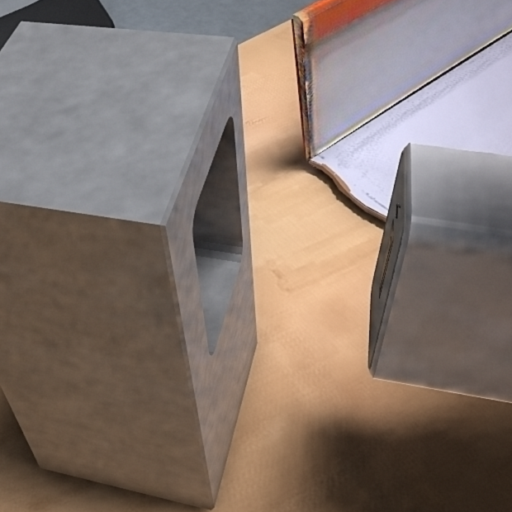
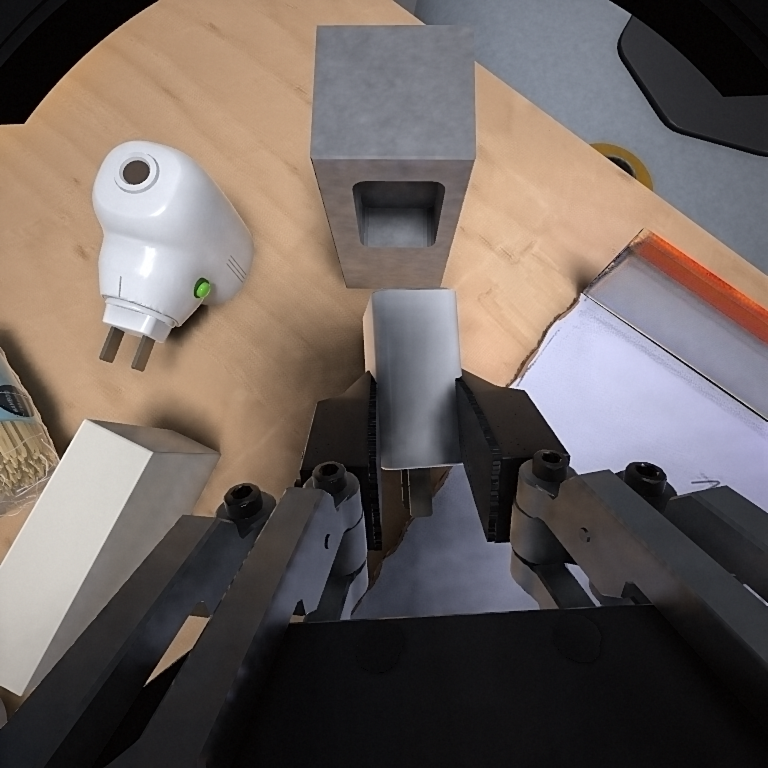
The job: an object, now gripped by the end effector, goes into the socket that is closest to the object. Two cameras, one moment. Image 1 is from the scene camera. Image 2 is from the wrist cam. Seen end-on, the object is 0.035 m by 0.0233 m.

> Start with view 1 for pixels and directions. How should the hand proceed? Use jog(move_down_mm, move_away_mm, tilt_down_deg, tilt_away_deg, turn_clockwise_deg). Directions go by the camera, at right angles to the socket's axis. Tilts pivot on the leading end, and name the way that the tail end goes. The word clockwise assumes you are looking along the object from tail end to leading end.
jog(0.5, -3.1, 0, -7, -8)
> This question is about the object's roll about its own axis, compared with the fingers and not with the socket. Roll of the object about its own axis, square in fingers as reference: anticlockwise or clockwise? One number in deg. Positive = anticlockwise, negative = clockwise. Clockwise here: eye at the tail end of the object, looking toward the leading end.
-8
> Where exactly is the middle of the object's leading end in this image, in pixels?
[384, 261]
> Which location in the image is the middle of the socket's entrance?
[221, 240]
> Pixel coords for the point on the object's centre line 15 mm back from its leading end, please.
[480, 276]
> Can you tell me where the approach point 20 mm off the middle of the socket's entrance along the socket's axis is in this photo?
[341, 258]
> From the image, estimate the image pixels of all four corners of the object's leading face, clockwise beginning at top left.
[404, 132], [404, 225], [365, 386], [369, 288]
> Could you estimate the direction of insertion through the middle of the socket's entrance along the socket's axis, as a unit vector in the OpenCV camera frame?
[-0.95, -0.13, 0.29]
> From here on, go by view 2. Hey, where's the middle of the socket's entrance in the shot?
[398, 218]
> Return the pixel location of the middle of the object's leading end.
[404, 303]
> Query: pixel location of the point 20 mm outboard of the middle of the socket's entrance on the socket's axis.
[397, 280]
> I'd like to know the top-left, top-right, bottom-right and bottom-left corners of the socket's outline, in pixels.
[350, 180], [447, 181], [434, 247], [361, 247]
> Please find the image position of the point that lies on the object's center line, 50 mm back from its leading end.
[414, 470]
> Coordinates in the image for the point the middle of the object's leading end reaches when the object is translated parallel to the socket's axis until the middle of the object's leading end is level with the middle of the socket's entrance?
[405, 222]
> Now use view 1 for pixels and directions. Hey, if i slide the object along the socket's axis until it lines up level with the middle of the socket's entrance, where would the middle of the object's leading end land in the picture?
[225, 237]
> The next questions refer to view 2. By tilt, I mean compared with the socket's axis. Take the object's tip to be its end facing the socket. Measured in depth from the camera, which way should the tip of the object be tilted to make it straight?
Away from the camera
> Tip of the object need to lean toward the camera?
No
